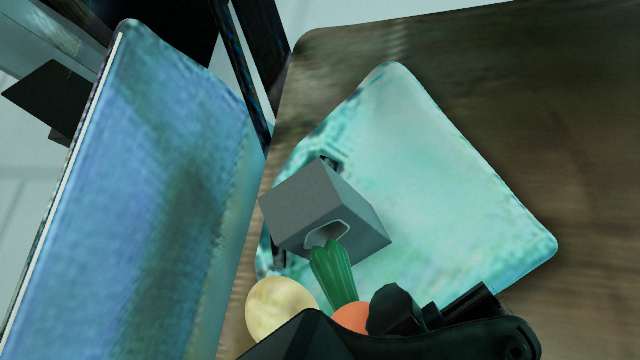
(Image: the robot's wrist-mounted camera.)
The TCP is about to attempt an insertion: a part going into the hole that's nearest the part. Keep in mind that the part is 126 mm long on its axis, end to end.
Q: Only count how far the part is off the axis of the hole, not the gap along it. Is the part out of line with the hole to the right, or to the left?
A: left

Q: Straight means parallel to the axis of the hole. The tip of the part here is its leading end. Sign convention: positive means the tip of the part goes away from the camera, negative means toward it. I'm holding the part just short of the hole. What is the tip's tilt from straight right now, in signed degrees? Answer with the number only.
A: 10

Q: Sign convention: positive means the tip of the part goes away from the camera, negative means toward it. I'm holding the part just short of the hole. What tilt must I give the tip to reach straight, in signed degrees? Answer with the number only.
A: -10

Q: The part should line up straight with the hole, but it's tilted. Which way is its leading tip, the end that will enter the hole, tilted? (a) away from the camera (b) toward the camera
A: a
